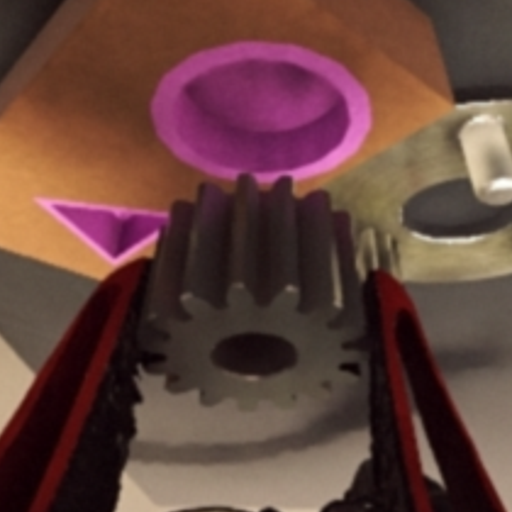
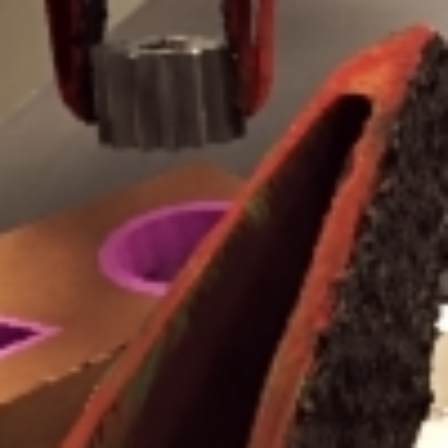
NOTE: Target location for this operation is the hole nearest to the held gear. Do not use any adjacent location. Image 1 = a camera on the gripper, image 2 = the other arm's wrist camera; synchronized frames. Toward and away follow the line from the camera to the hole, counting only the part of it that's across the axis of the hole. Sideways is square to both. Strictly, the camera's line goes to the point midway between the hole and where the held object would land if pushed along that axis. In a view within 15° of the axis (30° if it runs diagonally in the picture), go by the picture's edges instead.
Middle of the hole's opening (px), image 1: (261,122)
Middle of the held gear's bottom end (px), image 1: (258,241)
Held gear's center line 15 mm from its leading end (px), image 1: (256,304)
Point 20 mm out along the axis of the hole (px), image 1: (258,188)
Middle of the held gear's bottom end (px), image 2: (172,136)
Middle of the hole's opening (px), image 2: (192,244)
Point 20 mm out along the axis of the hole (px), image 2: (179,180)
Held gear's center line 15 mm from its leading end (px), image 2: (167,82)
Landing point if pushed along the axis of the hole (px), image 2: (194,243)
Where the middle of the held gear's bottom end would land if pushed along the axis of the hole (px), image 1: (262,122)

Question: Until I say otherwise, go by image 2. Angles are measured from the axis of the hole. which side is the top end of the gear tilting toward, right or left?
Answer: right

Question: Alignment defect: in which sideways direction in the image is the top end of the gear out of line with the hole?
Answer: Right

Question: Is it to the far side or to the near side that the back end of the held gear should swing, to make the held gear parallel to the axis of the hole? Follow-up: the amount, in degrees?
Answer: Near side, 10°

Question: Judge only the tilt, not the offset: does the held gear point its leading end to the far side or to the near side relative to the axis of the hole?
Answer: Near side

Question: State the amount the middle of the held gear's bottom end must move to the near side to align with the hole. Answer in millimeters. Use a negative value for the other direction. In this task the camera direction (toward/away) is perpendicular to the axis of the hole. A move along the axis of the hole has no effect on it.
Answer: 0
